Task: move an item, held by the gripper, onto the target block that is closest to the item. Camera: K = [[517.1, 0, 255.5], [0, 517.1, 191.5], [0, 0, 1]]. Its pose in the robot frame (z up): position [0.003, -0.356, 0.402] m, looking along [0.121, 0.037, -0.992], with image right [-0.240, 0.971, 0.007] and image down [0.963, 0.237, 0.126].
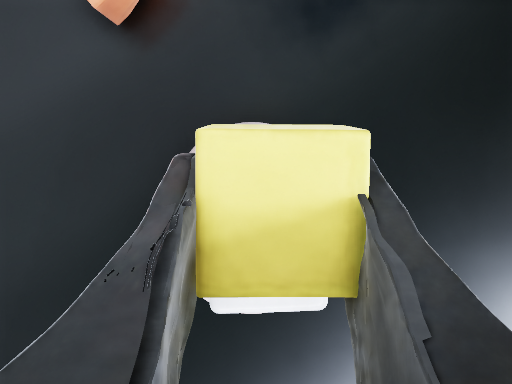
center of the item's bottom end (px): x=275, y=190
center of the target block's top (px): x=267, y=258
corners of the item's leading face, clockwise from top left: x=210, y=124, x=342, y=124, x=338, y=255, x=211, y=254
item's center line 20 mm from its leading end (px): x=278, y=204
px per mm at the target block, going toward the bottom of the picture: 3.5
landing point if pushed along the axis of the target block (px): x=275, y=189
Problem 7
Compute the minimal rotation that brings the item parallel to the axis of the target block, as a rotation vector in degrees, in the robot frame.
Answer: [0, -2, 0]
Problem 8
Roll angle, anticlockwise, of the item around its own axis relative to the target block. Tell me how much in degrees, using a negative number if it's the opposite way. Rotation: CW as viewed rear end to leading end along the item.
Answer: -3
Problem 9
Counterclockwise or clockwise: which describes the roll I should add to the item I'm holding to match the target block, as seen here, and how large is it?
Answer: Counterclockwise, 3°.
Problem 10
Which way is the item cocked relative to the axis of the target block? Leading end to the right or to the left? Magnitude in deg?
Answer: 1° right
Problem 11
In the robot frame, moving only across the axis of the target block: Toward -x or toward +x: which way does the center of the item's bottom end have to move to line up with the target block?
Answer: +x
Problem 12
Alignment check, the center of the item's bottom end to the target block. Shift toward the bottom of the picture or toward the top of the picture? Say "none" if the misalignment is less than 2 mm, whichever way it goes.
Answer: down
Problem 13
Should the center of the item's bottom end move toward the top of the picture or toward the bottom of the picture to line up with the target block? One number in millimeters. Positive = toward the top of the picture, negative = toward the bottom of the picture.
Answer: -19.3
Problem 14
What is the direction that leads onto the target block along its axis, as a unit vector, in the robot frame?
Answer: [0.00, 0.00, -1.00]
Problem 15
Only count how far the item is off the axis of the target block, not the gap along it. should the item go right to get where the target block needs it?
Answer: no
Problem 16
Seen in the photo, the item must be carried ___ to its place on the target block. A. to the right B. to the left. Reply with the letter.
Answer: B
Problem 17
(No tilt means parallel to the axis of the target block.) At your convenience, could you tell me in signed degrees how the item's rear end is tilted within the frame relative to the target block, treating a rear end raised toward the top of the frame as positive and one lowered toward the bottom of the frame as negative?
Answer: -2°
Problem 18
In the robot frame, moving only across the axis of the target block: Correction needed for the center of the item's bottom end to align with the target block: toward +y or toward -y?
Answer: +y
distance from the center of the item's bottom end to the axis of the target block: 19.4 mm
